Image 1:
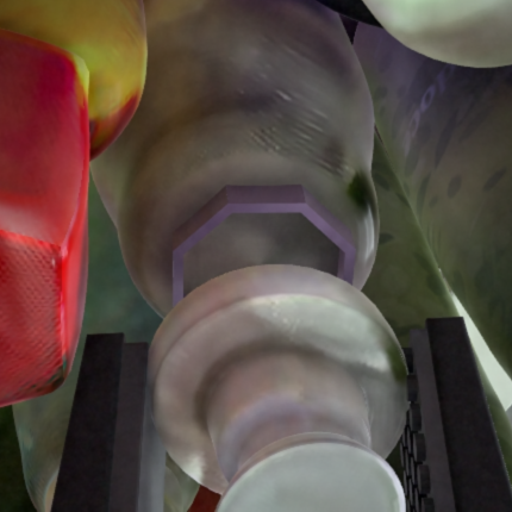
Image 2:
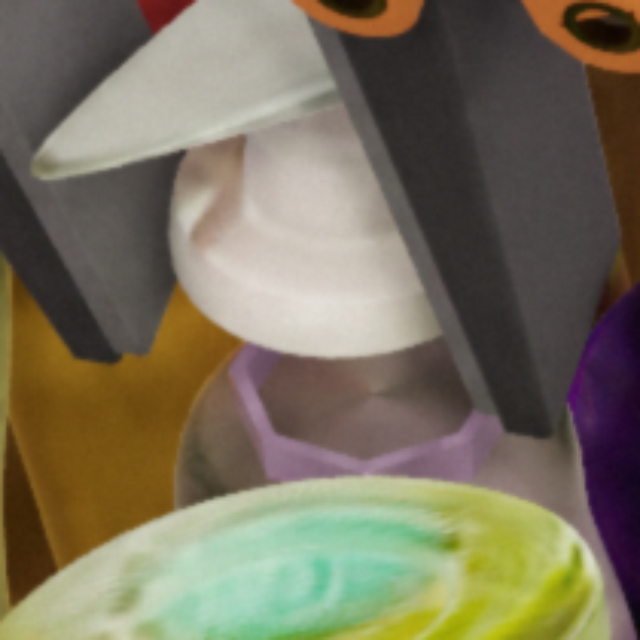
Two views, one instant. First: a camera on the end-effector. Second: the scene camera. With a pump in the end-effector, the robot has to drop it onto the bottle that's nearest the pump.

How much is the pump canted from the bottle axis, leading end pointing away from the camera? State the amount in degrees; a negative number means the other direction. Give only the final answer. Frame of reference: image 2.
-2
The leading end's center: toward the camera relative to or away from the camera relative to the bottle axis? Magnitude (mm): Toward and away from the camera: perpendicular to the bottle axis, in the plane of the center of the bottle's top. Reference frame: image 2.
Toward, 1.3 mm
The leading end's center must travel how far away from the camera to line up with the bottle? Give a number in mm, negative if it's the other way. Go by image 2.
1.3
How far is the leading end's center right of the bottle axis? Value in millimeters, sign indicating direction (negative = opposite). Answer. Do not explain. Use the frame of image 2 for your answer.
-1.1
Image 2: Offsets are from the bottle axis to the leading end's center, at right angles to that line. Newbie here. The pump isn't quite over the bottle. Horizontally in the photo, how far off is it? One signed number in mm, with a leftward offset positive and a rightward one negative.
+1.1 mm
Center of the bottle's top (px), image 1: [264, 282]
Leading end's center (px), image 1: [272, 369]
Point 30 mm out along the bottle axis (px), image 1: [284, 429]
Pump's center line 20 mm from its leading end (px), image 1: [288, 478]
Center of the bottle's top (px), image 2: [373, 367]
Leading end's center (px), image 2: [346, 244]
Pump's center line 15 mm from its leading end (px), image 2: [334, 112]
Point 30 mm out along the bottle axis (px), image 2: [345, 122]
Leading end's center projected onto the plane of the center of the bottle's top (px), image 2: [362, 379]
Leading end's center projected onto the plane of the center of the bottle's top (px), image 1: [261, 292]
